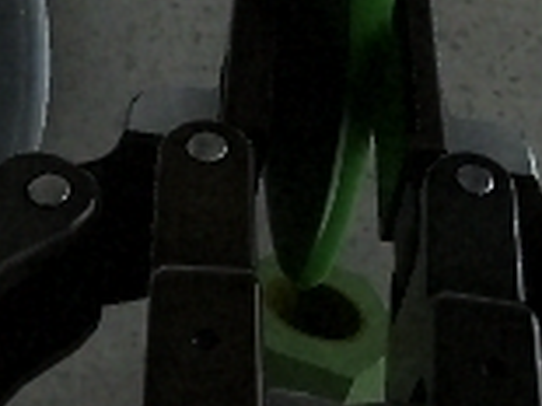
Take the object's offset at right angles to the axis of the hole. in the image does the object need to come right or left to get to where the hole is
right
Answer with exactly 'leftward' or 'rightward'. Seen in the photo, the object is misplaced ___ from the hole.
leftward
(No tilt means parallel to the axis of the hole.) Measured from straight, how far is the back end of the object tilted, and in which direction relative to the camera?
9°, toward the camera
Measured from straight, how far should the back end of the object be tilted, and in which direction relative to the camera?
9°, away from the camera
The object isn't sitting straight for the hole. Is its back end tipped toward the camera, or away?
Toward
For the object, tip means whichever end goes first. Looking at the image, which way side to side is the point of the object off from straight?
Right
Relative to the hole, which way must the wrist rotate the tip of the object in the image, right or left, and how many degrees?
Left, 13 degrees
